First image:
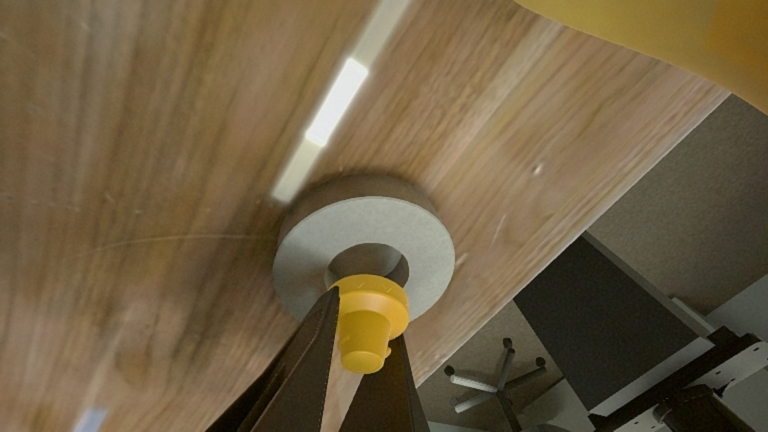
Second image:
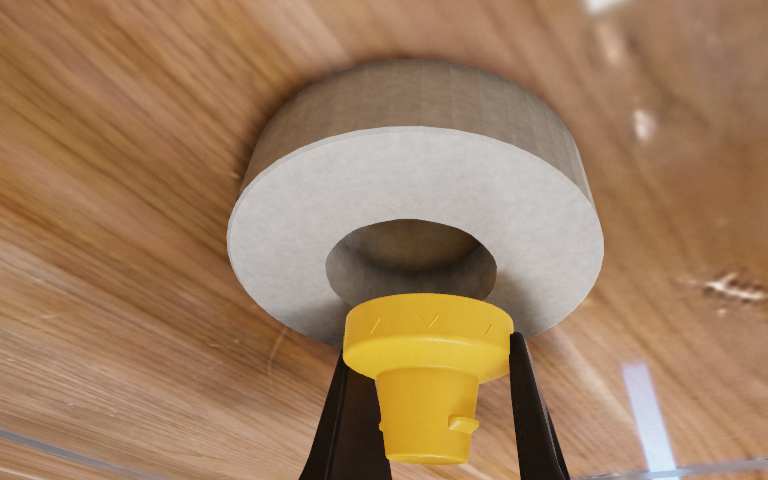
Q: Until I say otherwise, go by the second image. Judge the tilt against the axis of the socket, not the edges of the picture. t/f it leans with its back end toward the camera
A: false
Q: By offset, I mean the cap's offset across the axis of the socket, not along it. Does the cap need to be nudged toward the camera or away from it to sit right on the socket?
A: Toward it
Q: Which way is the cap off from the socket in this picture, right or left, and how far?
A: Right, 4.7 mm
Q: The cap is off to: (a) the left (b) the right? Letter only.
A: b
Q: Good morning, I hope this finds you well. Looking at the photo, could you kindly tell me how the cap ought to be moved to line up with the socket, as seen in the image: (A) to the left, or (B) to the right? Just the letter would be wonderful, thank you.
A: A
